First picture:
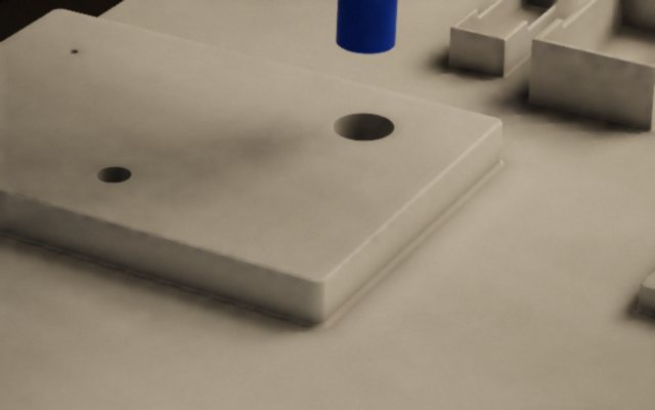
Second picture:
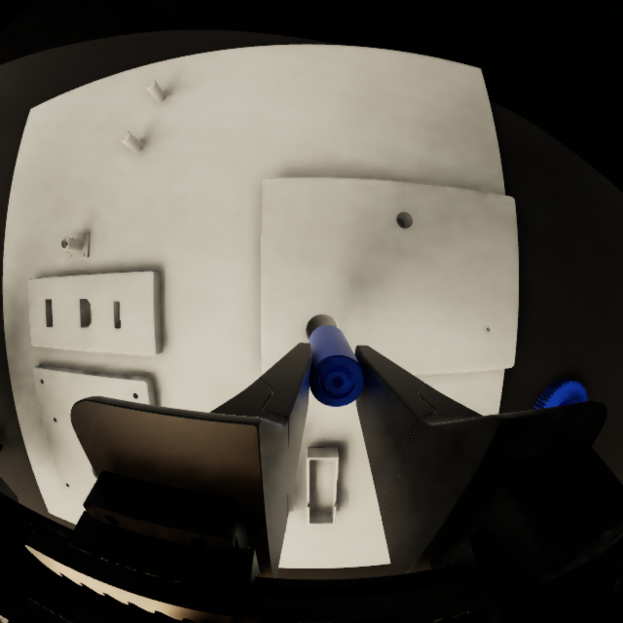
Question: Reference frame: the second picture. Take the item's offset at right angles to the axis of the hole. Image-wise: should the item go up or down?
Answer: Up

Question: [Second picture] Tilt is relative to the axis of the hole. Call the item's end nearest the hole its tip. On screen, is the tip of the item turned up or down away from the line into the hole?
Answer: up

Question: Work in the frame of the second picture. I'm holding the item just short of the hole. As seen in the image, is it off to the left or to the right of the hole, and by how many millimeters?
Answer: To the right, 1 mm

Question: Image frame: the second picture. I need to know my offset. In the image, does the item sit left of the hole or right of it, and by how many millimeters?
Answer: Right of it, 1 mm

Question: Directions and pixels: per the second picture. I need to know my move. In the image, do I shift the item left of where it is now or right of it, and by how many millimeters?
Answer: Left of it, 1 mm
